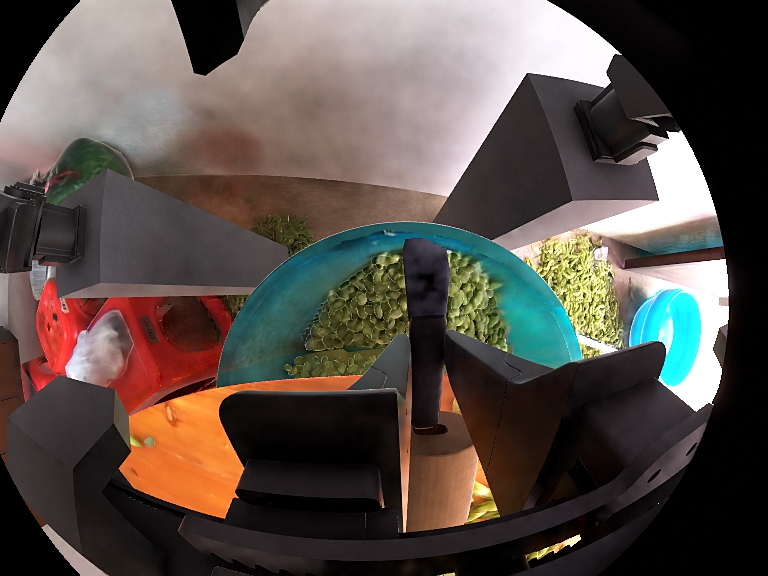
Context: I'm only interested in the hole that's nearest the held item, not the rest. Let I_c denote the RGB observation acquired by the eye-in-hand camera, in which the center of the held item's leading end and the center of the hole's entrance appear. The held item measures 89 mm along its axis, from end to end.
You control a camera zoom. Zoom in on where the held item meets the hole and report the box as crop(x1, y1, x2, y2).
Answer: crop(350, 310, 500, 460)
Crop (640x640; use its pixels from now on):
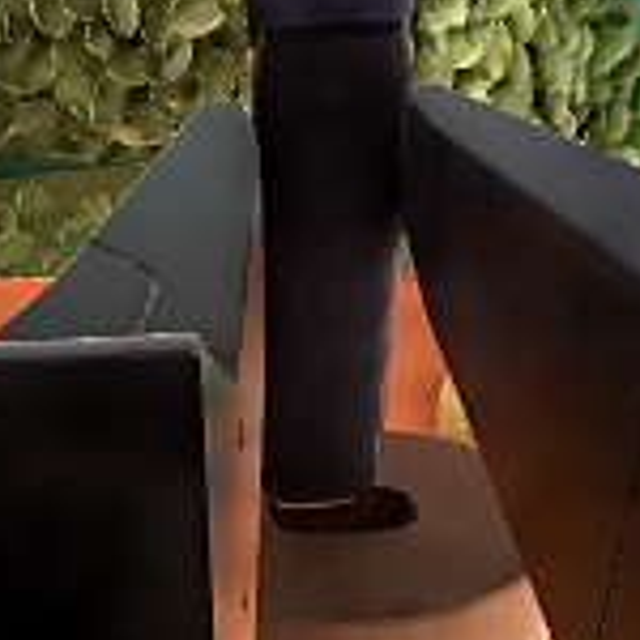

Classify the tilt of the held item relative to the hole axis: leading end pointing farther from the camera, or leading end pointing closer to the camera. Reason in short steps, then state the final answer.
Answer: If it were straight, the held item would be seen about 63° from end-on
It's seen about 39° from end-on
Its rear end leans 63 - 39 = 24° closer to the camera, so its leading end points farther from the camera
Answer: Farther

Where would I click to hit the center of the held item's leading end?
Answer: (315, 492)

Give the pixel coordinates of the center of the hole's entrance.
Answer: (342, 509)

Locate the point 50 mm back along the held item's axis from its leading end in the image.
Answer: (331, 130)

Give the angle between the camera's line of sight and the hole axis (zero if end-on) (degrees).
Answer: 63 degrees

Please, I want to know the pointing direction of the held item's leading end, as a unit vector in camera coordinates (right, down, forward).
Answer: [0.05, 0.91, 0.40]

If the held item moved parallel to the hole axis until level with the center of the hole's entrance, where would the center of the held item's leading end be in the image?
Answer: (314, 511)
